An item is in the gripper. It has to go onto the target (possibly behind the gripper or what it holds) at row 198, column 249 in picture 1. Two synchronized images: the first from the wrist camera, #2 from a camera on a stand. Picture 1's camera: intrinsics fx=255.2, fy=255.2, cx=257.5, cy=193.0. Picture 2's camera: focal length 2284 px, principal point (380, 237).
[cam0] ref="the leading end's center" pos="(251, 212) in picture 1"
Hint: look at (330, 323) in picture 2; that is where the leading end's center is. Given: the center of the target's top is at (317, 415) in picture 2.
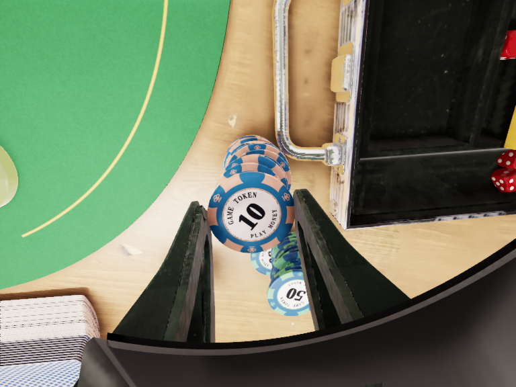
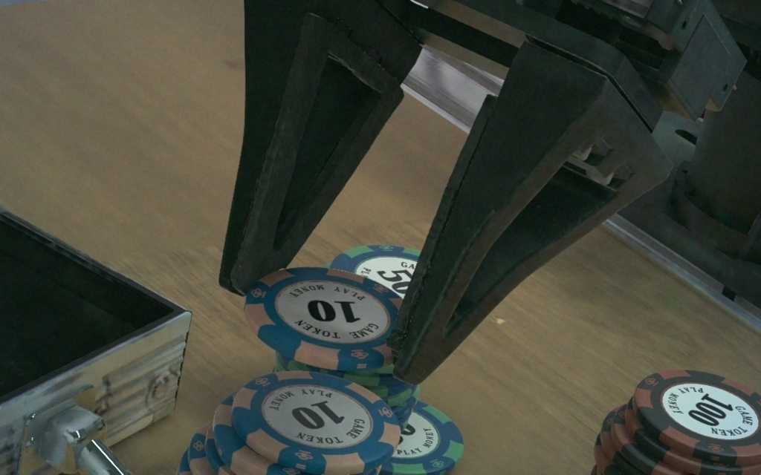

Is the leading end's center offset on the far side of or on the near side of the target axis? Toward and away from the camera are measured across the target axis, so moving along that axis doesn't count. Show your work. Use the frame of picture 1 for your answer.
Picture 1: leading end at (251, 212), target at (249, 198)
Picture 2: leading end at (330, 323), target at (317, 415)
Let g be the gap along the axis, d the offset away from picture 1's camera, and s the offset to the right in picture 1
s ≈ 0.0 mm
In picture 1 it looks 6.8 mm out along the axis: 0.39 g + 0.92 d = 6.8
In picture 2 it looks 20.9 mm out along the axis: 0.85 g + 0.48 d + 0.23 s = 20.9
Solving: g = 26.8 mm, d = -4.0 mm
=> Near side
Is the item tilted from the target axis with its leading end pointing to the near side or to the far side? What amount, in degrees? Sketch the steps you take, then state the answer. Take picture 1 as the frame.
If it were straight, the item would be seen about 26° from end-on
It's seen about 24° from end-on
Its tail end leans 26 - 24 = 2° to the near side, so its leading end points to the far side
=> 2° to the far side
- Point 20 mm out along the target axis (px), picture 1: (251, 213)
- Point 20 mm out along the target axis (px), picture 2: (333, 343)
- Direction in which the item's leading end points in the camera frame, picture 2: [-0.18, 0.86, 0.48]
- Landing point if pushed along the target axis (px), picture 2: (308, 421)
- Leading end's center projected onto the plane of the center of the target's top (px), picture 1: (248, 191)
